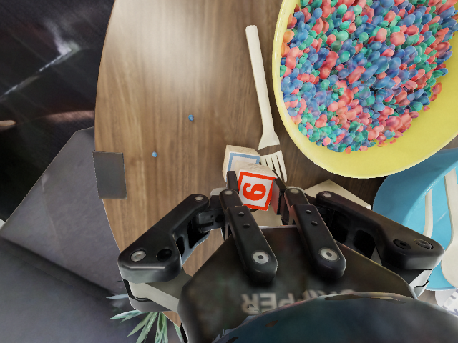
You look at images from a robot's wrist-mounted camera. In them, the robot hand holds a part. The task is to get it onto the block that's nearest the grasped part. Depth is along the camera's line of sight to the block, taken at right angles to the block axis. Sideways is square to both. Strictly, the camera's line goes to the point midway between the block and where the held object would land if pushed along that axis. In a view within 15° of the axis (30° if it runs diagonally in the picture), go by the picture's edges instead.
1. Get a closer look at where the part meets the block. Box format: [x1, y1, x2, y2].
[190, 130, 290, 230]
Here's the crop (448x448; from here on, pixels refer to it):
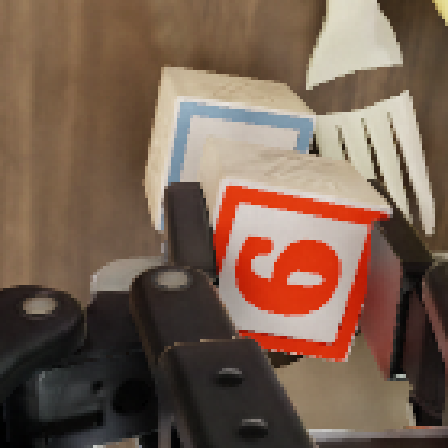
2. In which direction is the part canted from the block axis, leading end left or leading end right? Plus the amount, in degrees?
2 degrees right
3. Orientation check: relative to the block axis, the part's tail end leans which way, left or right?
Left
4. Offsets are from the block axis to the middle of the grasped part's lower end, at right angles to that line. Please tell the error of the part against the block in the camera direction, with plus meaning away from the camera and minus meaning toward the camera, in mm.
+7.5 mm
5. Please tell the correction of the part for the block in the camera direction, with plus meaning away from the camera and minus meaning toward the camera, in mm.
-7.5 mm
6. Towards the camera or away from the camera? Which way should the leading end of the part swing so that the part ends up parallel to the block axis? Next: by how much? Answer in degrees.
4 degrees towards
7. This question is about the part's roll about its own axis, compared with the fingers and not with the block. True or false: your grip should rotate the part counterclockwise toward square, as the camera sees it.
True
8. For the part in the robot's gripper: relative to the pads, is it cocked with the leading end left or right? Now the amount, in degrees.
0 degrees
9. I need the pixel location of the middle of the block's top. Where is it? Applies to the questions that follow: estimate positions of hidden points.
(236, 176)
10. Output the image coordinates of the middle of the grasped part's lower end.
(261, 217)
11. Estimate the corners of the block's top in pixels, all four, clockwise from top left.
(180, 100), (316, 119), (287, 245), (157, 231)
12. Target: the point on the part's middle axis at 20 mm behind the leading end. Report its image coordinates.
(278, 254)
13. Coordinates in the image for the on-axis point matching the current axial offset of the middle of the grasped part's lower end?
(243, 188)
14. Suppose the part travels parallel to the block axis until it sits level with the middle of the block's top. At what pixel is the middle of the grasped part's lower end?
(253, 203)
